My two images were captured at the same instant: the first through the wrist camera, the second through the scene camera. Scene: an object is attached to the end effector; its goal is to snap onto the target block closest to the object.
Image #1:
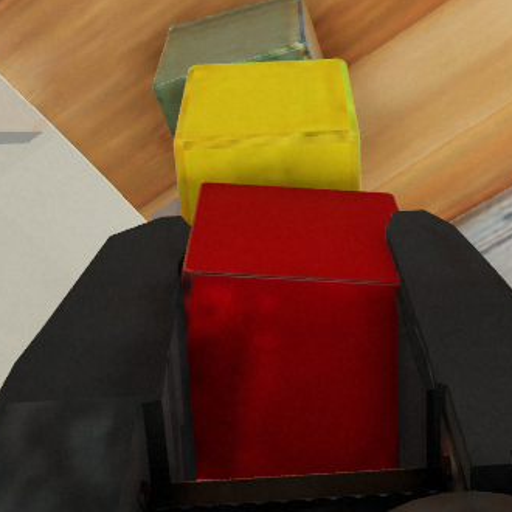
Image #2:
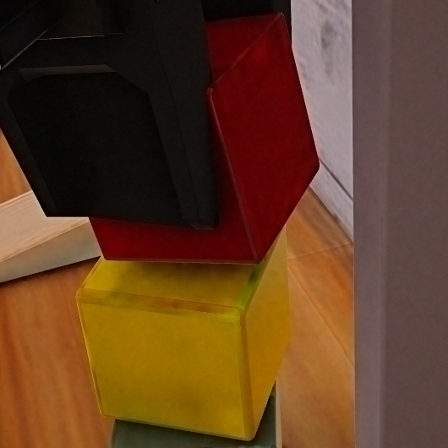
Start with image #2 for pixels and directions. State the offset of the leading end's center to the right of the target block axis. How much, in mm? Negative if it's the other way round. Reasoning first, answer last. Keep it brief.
Leading end at (216, 214), target block at (184, 251)
Gap along the axis ≈ 6.4 mm
Pushed straight on, it lands at (219, 245)
Its miss has a component of 36.1 px to the right
Scale that way ≈ 5.85 px/mm
Offset = 36.1 / 5.85 = 6.2 mm
Answer: 6.2
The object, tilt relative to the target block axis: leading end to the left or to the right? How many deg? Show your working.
Leading end at (216, 214)
10 mm back along its center line: (200, 162)
If it were straight, that would be at (211, 162)
The difference has a component of 10.7 px to the left
At about 6.17 px/mm, that's 10.7 / 6.17 = 1.7 mm
Its tail end leans asin(1.7 / 10) = 10° that way, so its leading end points to the right
Answer: 10° right
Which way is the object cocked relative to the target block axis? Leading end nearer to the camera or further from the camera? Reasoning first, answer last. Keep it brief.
If it were straight, the object would be seen about 57° from end-on
It's seen about 62° from end-on
Its tail end leans 62 - 57 = 5° further from the camera, so its leading end points nearer to the camera
Answer: Nearer
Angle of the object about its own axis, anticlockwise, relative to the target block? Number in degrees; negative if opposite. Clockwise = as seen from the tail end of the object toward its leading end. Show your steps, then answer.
Across its leading end, its midline runs from (146, 214) to (292, 213)
Matched to the target block, that would run from (142, 219) to (295, 208)
So it's rolled about 7° clockwise
Answer: -7
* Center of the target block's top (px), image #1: (271, 218)
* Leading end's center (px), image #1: (290, 272)
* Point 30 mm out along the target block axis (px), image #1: (270, 356)
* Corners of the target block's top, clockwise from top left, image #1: (171, 142), (361, 133), (363, 288), (187, 296)
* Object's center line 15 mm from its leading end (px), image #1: (292, 323)
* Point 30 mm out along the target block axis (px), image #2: (163, 92)
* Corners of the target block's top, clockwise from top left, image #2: (136, 198), (286, 213), (242, 315), (71, 293)
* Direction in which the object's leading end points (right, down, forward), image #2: [0.26, 0.84, 0.47]
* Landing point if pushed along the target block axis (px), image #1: (290, 246)
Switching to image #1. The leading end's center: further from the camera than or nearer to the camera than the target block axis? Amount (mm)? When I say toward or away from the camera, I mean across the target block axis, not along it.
5.4 mm further
